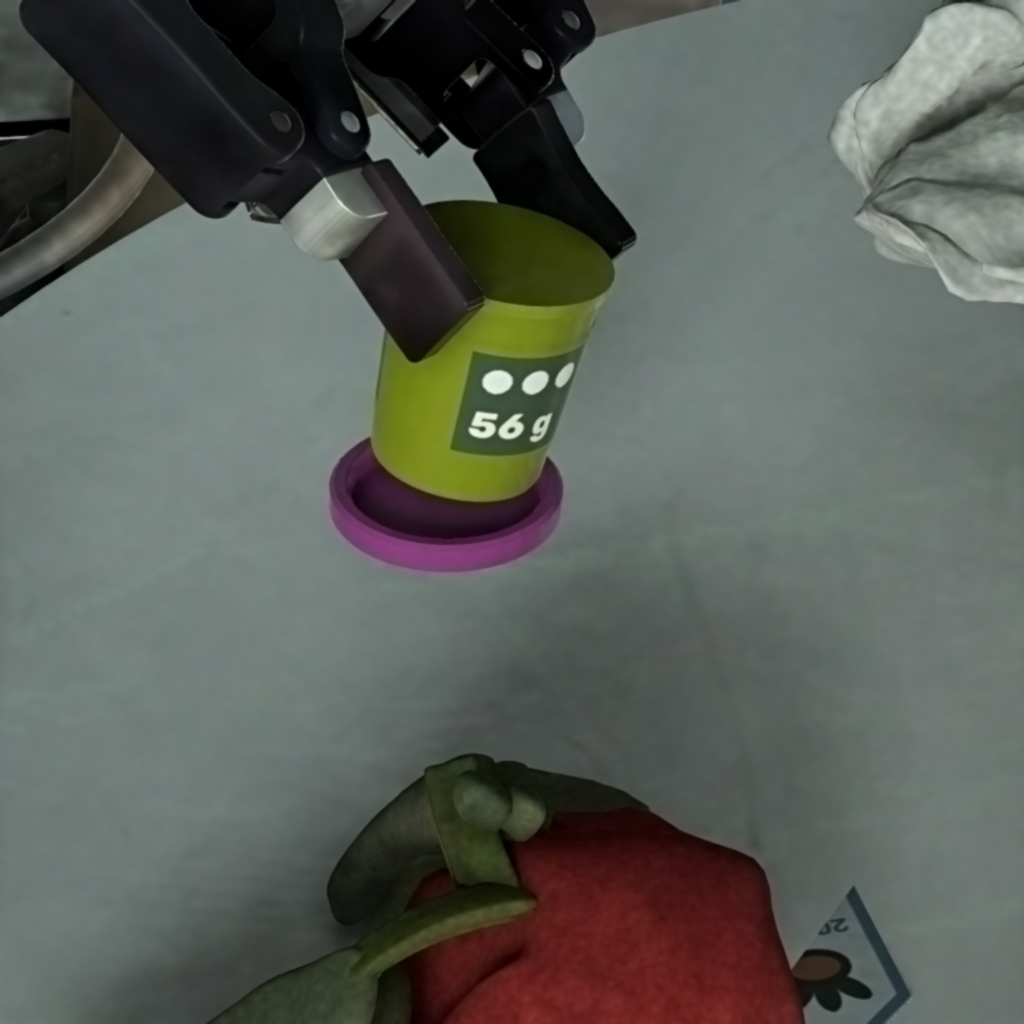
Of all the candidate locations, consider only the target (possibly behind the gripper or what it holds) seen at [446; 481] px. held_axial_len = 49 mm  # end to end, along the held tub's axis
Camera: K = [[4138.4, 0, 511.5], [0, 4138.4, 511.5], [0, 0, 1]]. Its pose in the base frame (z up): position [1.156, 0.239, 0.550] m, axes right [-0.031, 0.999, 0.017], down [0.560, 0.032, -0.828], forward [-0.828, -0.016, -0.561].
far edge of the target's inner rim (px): (447, 427)
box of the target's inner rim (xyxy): [348, 428, 543, 536]
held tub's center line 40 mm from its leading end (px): (491, 294)
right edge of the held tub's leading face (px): (540, 472)
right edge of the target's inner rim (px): (545, 482)
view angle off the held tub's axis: 61°
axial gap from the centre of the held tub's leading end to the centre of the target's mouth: 6.9 mm
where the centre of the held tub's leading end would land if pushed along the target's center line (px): (454, 484)
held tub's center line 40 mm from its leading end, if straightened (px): (456, 297)
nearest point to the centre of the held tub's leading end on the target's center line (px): (446, 454)
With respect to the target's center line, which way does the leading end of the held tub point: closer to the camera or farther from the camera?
closer
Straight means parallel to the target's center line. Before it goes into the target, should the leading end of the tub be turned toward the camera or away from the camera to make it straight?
away
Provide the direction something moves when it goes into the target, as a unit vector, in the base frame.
[0.00, 0.00, -1.00]
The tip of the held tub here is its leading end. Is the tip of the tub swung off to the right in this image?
No.
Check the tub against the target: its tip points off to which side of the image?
Left
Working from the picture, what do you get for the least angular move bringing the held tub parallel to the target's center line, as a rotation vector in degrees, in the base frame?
[10, 5, 0]
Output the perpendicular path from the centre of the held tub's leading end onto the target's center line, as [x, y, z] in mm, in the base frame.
[-1.2, -1.8, 0.0]
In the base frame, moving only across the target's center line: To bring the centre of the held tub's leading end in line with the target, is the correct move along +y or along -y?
-y
